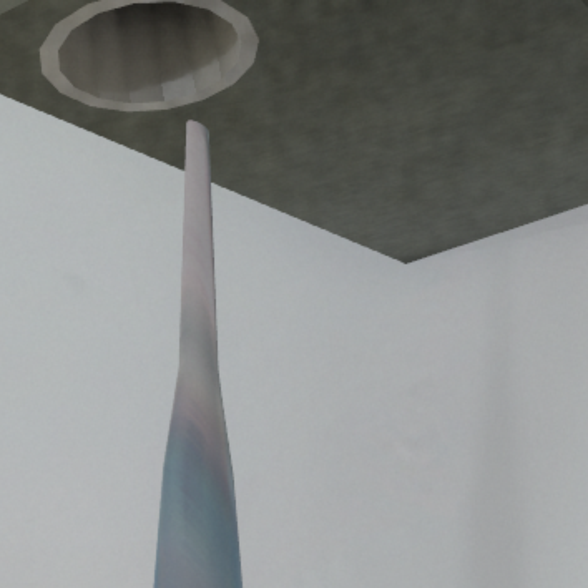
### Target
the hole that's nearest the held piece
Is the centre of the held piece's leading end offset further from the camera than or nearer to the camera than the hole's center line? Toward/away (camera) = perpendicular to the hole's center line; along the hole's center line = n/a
further
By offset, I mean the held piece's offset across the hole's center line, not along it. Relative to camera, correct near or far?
Near
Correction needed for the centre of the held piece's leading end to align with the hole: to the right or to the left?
left
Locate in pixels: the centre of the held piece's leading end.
(197,127)
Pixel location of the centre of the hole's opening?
(150,56)
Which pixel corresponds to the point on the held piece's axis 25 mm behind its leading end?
(197,528)
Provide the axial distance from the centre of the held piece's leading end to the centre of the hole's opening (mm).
4.2 mm
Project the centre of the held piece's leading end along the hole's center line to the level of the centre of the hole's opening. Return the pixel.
(186,59)
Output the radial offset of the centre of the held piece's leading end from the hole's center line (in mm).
2.7 mm
